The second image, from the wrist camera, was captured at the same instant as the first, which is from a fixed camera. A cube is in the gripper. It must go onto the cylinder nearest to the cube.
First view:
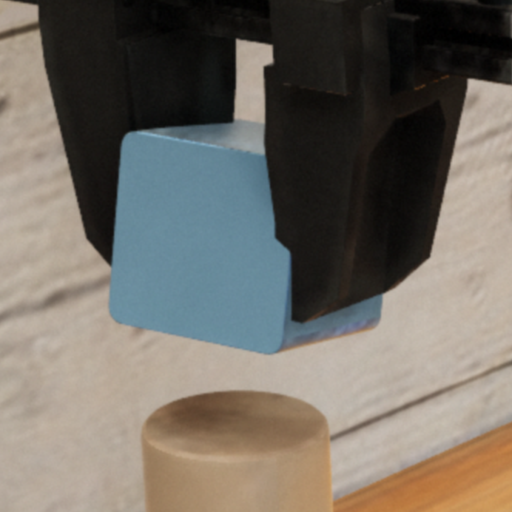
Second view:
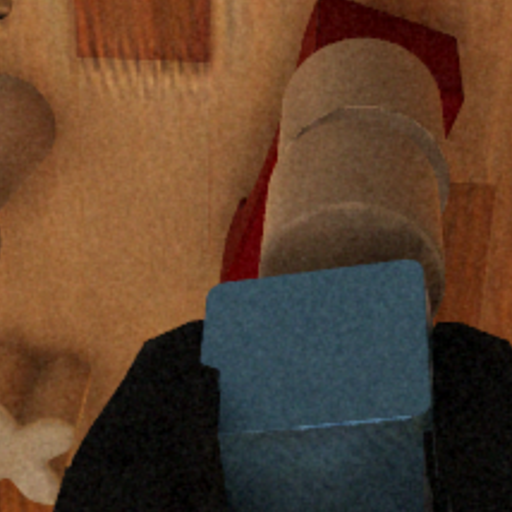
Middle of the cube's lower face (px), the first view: (244, 327)
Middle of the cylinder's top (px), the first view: (234, 420)
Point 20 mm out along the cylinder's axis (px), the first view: (229, 297)
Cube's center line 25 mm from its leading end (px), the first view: (258, 162)
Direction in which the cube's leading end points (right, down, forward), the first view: [-0.07, 0.98, 0.20]
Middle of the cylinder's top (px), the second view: (351, 286)
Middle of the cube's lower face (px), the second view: (331, 343)
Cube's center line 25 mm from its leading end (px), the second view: (330, 477)
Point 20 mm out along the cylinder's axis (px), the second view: (350, 360)
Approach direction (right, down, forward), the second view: [0.11, -0.53, 0.84]
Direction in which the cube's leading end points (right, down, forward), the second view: [0.08, -0.68, 0.72]
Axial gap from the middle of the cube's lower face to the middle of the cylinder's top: 15.8 mm
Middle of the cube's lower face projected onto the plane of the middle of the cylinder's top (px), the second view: (333, 286)
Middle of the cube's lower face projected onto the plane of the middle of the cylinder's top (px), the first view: (247, 424)

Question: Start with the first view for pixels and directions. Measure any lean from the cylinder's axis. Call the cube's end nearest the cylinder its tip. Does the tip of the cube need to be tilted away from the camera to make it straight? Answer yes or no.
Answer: yes

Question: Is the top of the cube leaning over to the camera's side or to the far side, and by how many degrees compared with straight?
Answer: To the far side, 9 degrees.

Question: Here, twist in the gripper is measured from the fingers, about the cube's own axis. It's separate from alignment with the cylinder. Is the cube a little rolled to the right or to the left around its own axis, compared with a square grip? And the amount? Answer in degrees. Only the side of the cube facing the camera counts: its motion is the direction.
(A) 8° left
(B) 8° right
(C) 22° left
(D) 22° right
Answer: B

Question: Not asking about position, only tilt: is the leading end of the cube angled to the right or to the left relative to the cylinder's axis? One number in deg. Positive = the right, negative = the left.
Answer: -7

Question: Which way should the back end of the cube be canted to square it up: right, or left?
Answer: It should be canted left.

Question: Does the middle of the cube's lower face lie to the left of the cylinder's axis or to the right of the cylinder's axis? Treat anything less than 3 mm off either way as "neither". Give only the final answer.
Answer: neither

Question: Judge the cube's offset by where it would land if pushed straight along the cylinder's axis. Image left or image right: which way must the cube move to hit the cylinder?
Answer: Image left

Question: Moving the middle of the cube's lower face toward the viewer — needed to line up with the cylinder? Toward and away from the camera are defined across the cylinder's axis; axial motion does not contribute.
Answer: No

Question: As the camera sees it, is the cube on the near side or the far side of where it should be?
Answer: the near side
